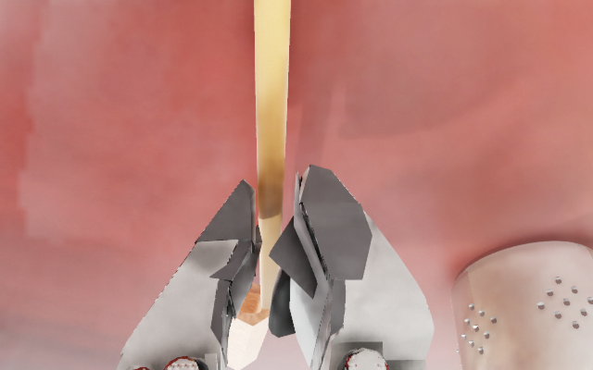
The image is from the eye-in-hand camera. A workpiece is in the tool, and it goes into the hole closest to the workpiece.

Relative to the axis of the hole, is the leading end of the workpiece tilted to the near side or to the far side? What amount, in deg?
8 degrees to the far side

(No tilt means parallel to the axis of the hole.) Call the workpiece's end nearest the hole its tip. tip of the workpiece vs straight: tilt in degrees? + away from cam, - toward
+8°

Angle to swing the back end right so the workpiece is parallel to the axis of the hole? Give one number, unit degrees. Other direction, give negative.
+7
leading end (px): (269, 301)
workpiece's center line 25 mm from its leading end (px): (269, 276)
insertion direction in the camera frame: [-0.19, 0.58, 0.79]
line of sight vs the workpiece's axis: 19 degrees
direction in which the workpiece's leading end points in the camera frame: [-0.04, 0.51, 0.86]
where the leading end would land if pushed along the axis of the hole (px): (268, 304)
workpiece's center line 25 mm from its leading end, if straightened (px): (280, 270)
